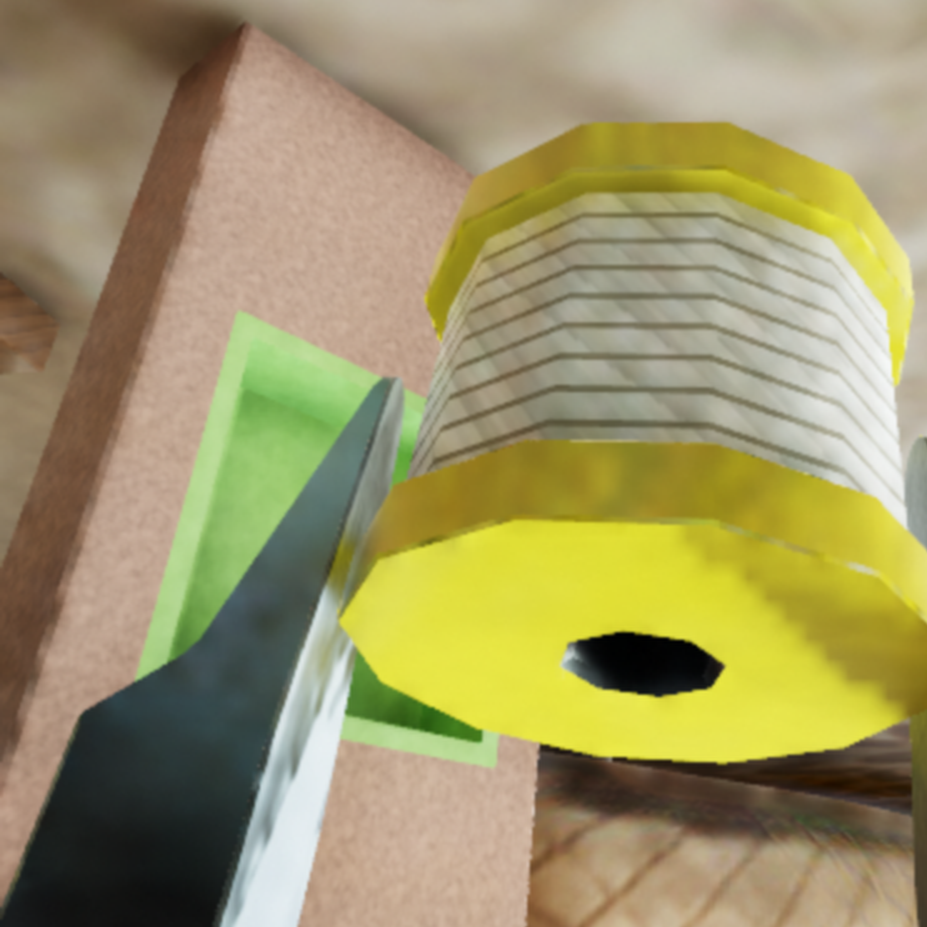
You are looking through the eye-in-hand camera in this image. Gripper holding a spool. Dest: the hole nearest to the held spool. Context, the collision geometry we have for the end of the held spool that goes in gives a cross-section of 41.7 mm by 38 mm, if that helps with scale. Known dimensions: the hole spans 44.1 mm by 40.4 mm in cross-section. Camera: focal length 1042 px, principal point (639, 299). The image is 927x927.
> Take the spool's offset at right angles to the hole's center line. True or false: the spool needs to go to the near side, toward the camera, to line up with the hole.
False
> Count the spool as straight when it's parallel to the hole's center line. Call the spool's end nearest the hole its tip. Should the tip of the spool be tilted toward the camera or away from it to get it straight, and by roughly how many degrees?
Away from the camera, 6°
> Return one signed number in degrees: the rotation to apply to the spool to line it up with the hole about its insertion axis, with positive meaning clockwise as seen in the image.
-8
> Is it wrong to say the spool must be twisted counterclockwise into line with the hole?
No
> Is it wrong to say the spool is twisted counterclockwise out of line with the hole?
Yes
